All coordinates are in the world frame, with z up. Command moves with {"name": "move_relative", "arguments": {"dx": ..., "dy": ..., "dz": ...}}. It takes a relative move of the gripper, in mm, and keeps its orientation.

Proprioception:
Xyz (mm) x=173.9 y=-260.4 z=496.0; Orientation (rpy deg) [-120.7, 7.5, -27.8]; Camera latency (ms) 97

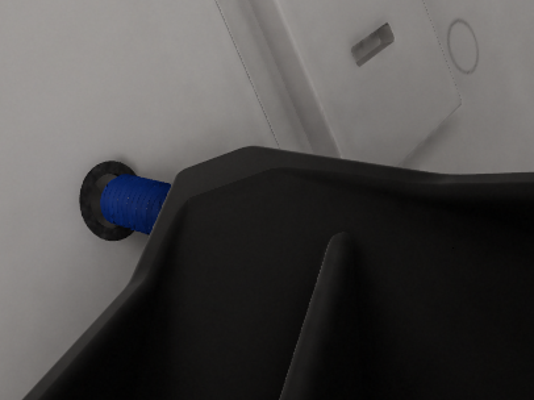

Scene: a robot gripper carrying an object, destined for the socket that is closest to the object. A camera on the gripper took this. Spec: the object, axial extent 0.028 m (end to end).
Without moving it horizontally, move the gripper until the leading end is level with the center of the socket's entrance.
{"name": "move_relative", "arguments": {"dx": 0.0, "dy": 0.0, "dz": -2.4}}
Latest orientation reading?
[-120.7, 7.5, -27.8]
